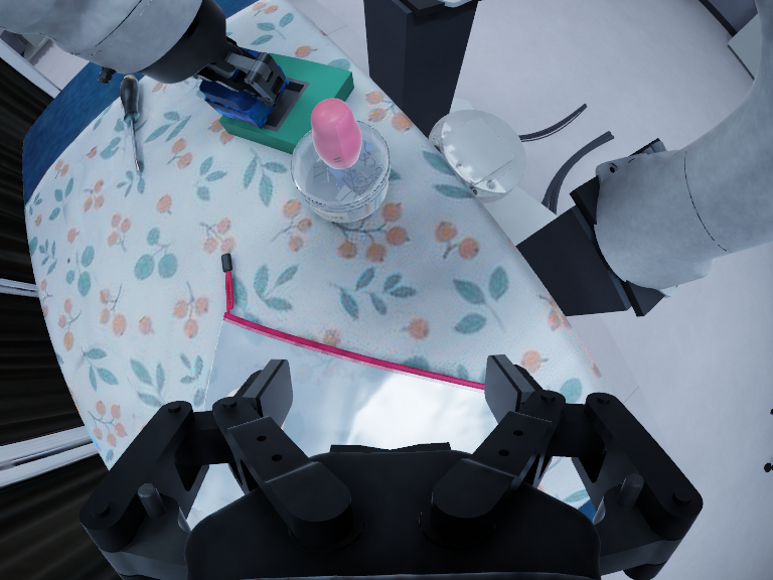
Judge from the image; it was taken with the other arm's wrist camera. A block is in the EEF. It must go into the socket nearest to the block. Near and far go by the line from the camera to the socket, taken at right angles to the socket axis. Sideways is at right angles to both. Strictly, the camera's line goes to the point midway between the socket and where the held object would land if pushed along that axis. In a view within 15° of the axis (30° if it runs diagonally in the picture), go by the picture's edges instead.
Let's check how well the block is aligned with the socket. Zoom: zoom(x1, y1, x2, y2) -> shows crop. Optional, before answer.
zoom(180, 30, 320, 170)
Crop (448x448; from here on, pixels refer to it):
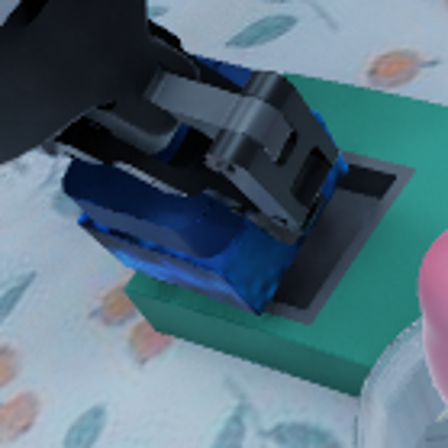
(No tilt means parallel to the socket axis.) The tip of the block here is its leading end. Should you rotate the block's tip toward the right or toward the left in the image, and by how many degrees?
Toward the left, 5°
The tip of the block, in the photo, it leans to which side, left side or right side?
right
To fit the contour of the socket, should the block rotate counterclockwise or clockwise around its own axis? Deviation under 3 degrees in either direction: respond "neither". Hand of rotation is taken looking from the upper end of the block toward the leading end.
neither
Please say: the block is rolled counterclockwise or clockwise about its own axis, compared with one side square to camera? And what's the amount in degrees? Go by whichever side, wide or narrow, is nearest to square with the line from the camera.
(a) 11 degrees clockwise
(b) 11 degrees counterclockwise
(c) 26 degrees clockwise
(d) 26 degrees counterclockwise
d
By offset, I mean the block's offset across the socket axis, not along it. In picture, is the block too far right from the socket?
No
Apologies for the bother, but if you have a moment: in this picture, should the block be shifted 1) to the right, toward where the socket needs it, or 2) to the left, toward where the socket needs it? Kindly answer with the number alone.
1
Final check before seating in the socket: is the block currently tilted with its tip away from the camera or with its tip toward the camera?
It is tilted with its tip 10° away from the camera.
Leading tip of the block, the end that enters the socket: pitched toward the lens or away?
Away
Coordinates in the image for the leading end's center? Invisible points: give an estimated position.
[233, 215]
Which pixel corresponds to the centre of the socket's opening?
[281, 221]
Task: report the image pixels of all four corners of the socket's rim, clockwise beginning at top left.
[260, 142], [398, 175], [306, 310], [168, 270]
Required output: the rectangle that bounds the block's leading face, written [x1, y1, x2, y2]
[123, 124, 350, 317]
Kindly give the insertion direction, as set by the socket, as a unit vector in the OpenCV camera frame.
[0.01, 0.11, 0.99]
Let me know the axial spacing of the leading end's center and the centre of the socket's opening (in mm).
13.6
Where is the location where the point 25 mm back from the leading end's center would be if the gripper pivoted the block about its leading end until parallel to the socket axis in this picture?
[209, 172]
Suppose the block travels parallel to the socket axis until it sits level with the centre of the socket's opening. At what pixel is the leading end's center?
[246, 236]
